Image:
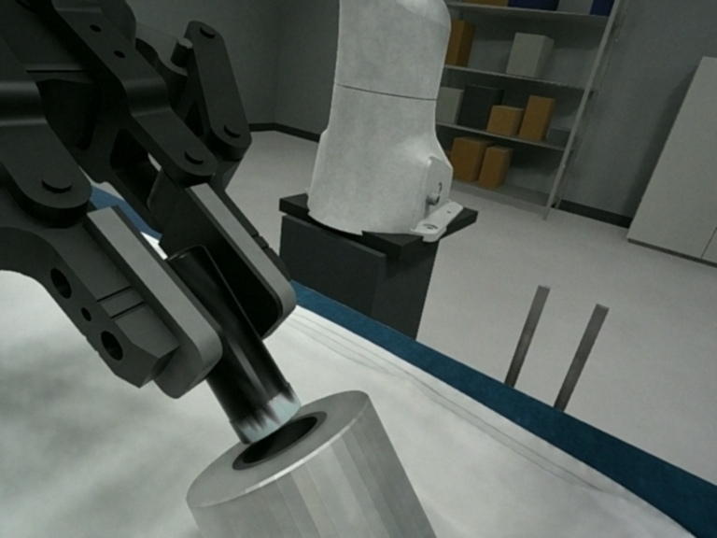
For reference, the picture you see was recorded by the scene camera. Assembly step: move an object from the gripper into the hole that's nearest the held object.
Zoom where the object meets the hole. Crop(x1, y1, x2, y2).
crop(60, 168, 430, 538)
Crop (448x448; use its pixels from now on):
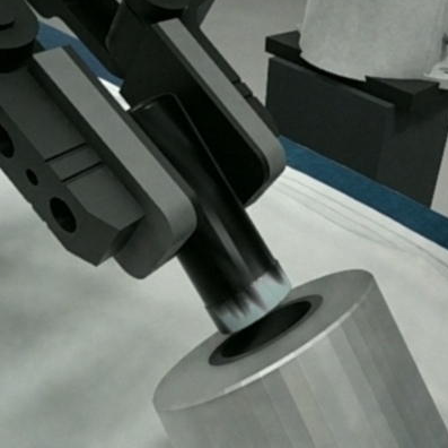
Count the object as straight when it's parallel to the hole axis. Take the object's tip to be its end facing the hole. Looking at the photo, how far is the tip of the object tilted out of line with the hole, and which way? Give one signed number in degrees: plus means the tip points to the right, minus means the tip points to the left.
5.0°
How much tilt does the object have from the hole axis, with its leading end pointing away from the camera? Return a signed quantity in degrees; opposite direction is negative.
2.9
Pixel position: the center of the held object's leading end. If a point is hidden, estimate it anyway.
[256, 308]
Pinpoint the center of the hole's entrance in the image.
[266, 327]
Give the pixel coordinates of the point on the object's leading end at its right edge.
[291, 284]
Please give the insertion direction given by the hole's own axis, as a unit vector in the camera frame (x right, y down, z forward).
[0.43, 0.90, -0.01]
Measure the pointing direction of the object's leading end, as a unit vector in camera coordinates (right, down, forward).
[0.49, 0.87, 0.06]
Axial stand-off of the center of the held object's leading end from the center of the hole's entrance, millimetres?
4.1 mm
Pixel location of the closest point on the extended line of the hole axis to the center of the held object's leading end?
[257, 308]
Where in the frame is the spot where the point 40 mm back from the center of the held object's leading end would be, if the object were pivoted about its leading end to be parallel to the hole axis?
[168, 122]
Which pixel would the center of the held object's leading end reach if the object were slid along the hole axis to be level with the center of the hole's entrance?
[265, 327]
